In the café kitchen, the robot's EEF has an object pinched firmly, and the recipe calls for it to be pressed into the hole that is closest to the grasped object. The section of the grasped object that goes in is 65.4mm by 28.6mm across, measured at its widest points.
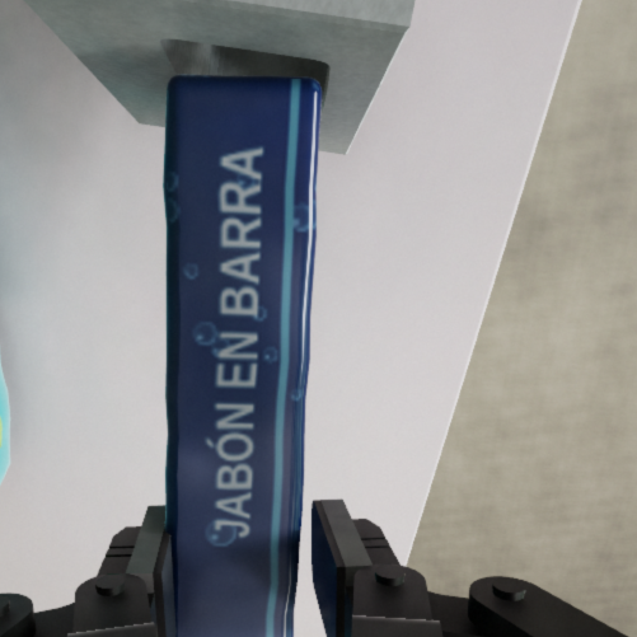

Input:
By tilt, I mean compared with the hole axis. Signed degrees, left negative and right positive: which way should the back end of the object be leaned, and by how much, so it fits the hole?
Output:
-7°
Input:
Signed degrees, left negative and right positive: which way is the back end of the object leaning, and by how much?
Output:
+7°
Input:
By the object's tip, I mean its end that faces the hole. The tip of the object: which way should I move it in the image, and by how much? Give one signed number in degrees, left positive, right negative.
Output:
-7°
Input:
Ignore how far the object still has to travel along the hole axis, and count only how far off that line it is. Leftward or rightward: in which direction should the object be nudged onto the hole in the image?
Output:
Rightward
